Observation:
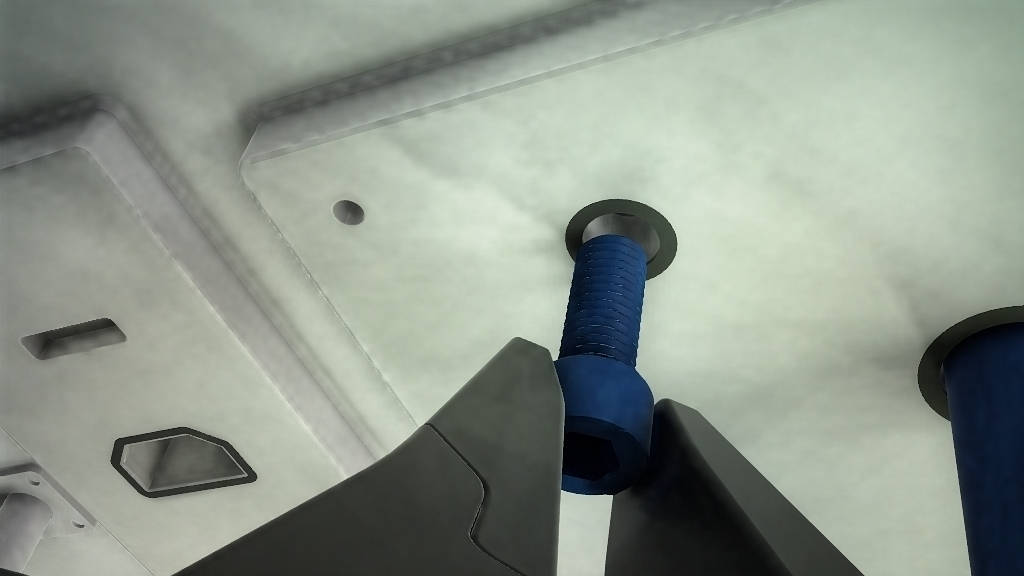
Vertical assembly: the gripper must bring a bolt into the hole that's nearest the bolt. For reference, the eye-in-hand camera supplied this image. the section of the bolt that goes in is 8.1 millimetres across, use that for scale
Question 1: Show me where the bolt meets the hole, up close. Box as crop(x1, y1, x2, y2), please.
crop(420, 200, 730, 510)
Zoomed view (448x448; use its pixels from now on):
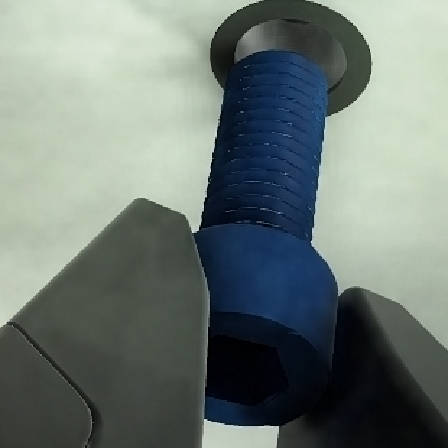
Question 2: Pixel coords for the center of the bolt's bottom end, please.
(277, 87)
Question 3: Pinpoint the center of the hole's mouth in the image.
(290, 61)
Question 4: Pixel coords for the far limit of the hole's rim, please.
(284, 102)
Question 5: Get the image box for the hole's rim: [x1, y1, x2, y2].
[234, 18, 346, 103]
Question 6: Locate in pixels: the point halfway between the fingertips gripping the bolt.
(246, 286)
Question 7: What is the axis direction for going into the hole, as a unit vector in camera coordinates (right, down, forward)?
[0.16, -0.68, 0.71]
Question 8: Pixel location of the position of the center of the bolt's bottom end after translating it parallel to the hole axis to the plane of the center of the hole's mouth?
(278, 75)
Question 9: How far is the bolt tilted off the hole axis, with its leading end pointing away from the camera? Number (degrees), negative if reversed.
-0.6
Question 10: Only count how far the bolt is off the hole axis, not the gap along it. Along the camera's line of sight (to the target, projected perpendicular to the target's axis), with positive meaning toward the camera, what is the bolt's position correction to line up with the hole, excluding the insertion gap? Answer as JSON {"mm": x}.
{"mm": 2}
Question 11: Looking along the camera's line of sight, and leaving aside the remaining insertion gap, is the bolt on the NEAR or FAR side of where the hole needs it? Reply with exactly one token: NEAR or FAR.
FAR
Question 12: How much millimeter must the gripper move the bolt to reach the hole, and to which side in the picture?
1 mm to the right
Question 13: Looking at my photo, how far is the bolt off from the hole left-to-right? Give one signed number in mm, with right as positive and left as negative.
-1 mm
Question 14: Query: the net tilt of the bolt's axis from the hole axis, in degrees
0.6°
